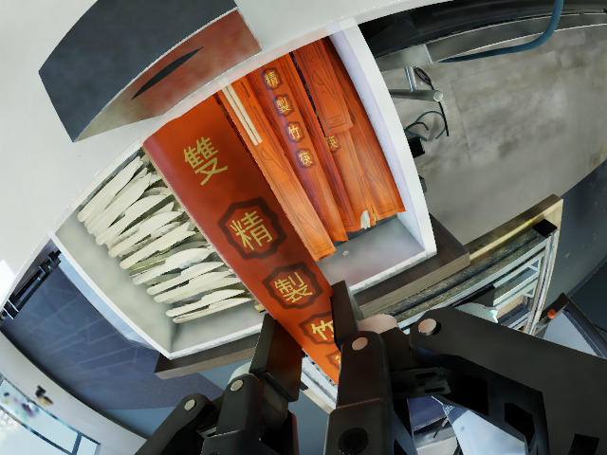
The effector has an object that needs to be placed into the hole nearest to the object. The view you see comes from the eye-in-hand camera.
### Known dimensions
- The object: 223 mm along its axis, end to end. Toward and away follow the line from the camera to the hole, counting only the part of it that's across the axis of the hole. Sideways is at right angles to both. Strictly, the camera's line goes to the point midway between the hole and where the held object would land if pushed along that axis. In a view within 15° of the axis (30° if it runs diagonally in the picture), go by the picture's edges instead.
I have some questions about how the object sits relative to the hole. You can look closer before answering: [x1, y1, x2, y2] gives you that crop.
[40, 20, 400, 380]
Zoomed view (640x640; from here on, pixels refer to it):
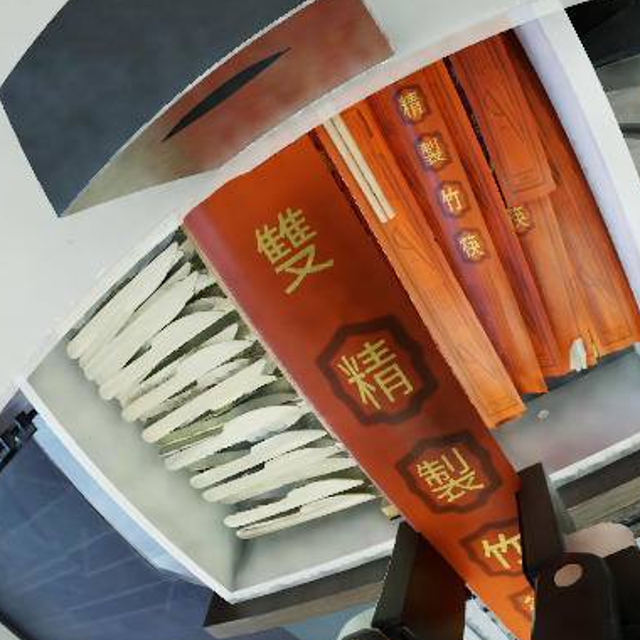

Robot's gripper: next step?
Swing the object's tail end 3° away from the camera, pivoting on its leading end. Move the object 5 mm right and 3 mm away from the camera. Then push it straight in.

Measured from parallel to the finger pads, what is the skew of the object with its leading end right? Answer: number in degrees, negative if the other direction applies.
0

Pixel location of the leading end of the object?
[237, 174]

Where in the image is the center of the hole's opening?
[221, 94]

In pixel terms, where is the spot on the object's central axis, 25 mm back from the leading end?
[313, 295]

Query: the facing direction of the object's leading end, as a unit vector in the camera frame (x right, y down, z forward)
[-0.47, -0.78, -0.41]

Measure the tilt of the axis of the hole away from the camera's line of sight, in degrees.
73

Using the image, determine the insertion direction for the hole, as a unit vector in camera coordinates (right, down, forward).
[-0.45, -0.77, -0.45]

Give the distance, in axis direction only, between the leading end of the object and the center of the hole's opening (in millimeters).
15

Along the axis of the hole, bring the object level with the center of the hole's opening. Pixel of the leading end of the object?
[195, 104]

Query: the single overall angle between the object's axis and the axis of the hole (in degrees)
3
